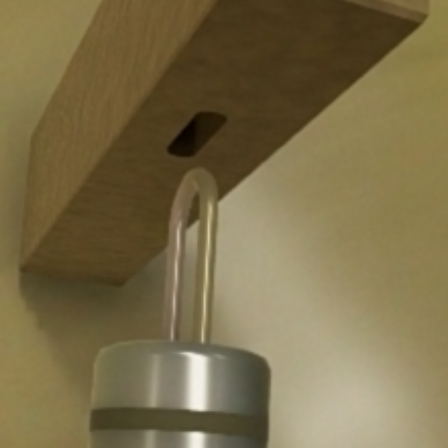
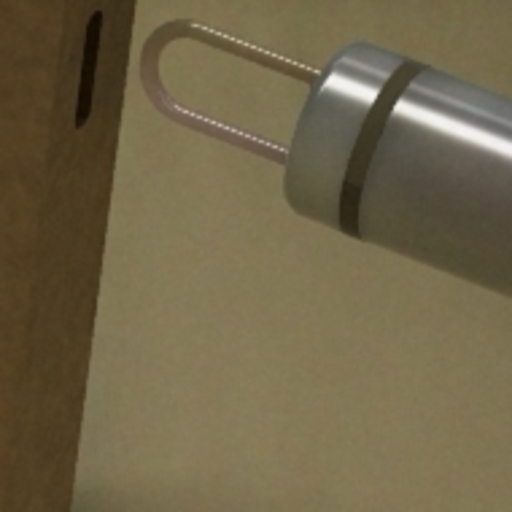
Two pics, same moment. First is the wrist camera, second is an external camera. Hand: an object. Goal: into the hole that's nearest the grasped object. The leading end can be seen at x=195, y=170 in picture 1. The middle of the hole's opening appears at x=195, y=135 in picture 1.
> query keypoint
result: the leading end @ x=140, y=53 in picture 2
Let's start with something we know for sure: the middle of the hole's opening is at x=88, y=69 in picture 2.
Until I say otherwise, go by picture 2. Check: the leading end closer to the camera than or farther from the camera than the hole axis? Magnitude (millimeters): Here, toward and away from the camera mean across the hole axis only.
Closer, 3.0 mm
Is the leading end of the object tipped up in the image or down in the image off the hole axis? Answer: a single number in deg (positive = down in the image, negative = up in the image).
-3.4
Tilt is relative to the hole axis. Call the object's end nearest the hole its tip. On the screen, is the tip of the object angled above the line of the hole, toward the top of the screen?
Yes
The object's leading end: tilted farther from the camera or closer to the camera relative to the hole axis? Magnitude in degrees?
Closer, 3.0°
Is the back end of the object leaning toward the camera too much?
No
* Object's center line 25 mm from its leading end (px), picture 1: x=181, y=392
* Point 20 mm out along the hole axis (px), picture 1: x=186, y=299
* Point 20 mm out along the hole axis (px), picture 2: x=260, y=125
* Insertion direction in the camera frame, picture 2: [-0.88, -0.32, 0.34]
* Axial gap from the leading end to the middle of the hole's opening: 6.2 mm
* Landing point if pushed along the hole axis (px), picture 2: x=87, y=36
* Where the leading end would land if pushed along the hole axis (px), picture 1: x=198, y=119
